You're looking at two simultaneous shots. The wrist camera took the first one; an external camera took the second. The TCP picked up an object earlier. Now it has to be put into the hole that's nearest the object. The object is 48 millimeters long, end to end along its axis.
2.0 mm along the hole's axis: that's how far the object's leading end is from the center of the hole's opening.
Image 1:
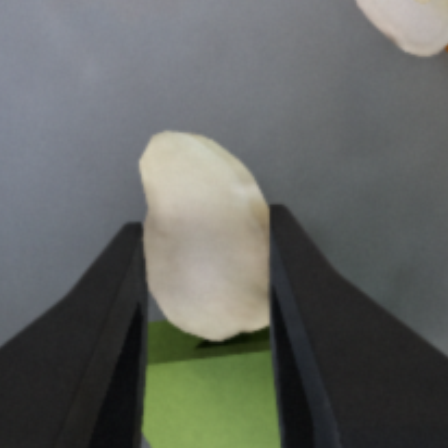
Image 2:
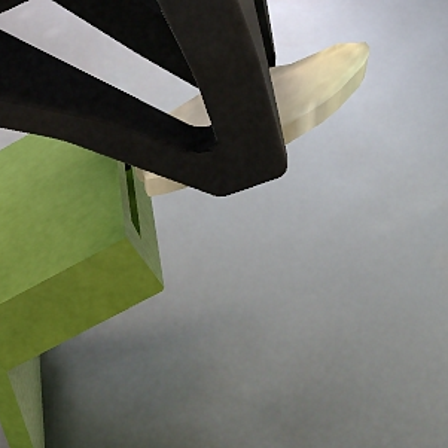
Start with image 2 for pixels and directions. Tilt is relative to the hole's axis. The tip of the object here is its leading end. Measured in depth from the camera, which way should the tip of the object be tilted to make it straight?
Toward the camera

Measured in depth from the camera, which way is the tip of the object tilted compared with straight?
Away from the camera

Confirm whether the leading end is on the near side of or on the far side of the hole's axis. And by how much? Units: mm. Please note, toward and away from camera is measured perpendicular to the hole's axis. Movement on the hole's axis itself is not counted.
4 mm to the far side

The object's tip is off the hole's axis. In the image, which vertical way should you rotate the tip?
Down

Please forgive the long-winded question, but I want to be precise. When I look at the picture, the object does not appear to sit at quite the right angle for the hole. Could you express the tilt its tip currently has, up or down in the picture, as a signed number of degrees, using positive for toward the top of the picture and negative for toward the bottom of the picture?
+4°

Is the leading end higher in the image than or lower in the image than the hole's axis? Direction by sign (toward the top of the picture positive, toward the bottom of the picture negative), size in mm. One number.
4
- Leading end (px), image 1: (224, 338)
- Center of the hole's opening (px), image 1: (255, 336)
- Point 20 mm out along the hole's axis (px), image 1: (223, 260)
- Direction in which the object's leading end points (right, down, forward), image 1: [0.10, 0.70, 0.70]
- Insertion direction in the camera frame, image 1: [0.28, 0.71, 0.65]
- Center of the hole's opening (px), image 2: (131, 192)
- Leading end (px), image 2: (134, 164)
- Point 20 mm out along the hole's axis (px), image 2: (226, 141)
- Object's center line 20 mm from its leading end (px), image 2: (228, 123)
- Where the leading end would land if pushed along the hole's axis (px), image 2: (125, 170)
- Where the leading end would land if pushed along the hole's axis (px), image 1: (227, 345)
